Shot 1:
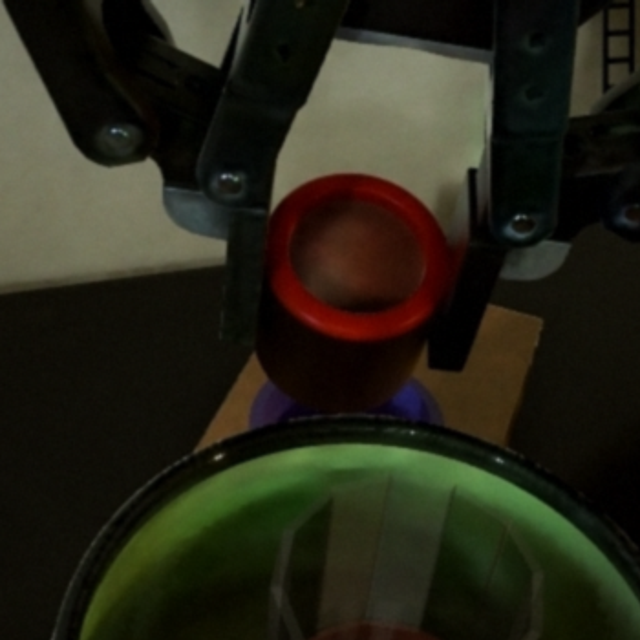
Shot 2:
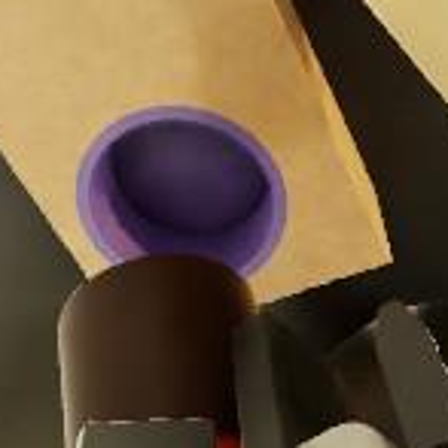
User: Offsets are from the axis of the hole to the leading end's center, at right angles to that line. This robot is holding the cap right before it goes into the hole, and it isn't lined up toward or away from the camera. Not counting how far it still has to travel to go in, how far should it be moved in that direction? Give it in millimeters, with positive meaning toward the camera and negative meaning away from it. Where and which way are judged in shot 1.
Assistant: -6 mm
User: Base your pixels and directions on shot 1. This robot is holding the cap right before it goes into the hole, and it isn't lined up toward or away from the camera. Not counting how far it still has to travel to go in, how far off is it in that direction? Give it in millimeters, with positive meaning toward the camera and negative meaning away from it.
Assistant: +6 mm
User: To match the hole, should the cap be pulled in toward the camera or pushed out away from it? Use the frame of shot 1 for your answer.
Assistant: Pushed out
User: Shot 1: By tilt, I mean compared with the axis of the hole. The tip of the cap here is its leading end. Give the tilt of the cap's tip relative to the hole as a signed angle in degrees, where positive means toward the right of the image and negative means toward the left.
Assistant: -5°
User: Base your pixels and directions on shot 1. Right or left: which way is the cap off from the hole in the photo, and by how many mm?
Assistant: Left, 5 mm
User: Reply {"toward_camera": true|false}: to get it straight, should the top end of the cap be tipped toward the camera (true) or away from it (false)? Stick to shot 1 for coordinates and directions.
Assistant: {"toward_camera": false}
